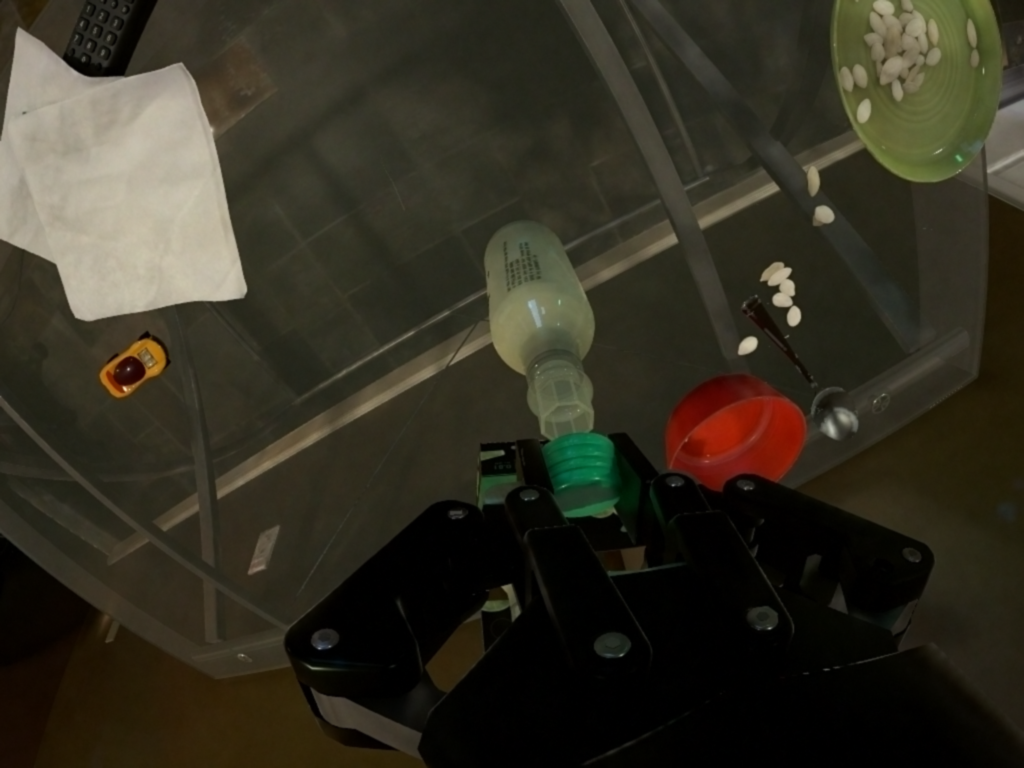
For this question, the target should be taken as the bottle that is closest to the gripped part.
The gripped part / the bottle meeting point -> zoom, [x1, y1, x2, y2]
[460, 380, 670, 590]
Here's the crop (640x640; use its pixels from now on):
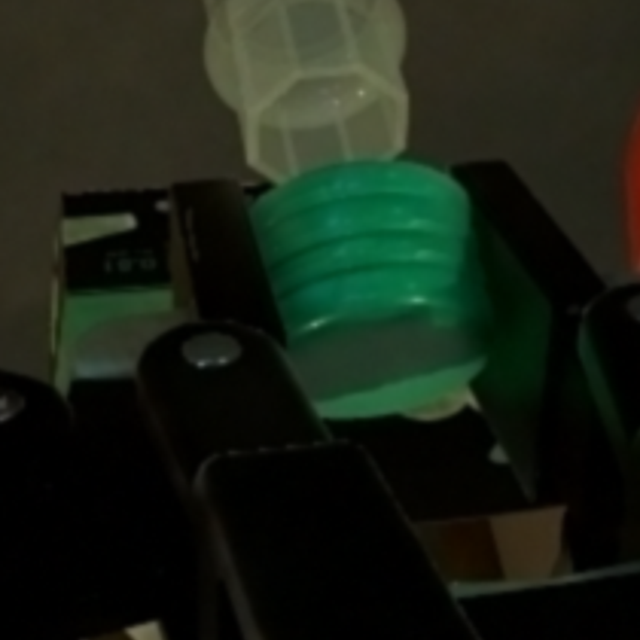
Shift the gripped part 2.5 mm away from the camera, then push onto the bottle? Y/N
No. Swing the gripped part's tail end 3.4° right and 14.1° toward the camera, pivoting on its leading end. Then make that move, and guide it straight on.
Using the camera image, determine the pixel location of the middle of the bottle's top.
(327, 131)
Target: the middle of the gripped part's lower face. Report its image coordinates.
(351, 223)
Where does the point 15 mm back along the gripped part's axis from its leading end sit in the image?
(372, 348)
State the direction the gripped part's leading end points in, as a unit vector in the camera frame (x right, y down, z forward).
[-0.08, -0.77, 0.64]
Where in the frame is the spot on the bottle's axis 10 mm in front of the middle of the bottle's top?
(341, 188)
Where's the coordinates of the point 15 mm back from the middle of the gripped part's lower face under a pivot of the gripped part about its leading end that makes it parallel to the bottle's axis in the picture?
(376, 326)
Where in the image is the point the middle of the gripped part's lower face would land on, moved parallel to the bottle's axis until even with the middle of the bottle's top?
(324, 114)
